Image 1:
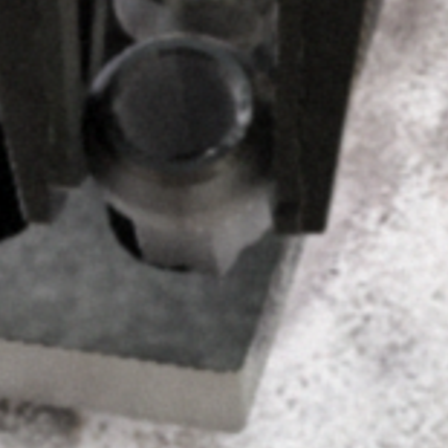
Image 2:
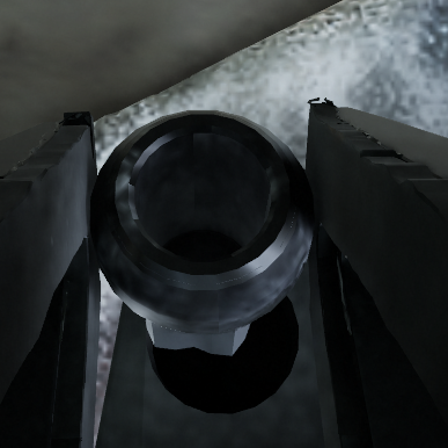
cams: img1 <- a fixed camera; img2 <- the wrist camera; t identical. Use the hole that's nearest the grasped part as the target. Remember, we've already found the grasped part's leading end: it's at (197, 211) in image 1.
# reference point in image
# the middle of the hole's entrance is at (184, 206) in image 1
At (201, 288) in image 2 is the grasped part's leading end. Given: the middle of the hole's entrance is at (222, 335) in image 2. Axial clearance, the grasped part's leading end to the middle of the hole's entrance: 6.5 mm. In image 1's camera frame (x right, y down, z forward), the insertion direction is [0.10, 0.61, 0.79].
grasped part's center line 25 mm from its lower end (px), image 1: (179, 118)
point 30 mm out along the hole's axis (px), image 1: (170, 54)
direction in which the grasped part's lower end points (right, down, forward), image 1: [0.13, 0.46, 0.88]
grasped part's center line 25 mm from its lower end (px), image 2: (202, 205)
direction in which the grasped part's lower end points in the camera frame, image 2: [-0.05, 0.42, 0.91]
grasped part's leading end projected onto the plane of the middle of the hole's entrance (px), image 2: (202, 296)
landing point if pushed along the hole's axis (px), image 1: (200, 241)
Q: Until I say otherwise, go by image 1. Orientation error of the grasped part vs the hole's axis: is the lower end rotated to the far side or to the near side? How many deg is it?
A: far side, 10 degrees
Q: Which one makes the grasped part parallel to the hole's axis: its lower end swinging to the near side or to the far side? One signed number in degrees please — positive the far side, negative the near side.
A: -10
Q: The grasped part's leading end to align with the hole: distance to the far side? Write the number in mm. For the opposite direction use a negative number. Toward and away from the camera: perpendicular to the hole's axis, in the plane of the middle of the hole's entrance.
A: 5.2
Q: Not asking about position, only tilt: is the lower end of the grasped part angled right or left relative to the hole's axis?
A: right
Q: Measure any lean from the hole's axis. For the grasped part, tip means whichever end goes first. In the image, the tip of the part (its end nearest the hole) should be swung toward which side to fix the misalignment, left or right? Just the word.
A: left
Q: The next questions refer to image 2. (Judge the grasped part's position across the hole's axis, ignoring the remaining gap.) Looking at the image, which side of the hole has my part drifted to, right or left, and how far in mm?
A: Left, 2.5 mm
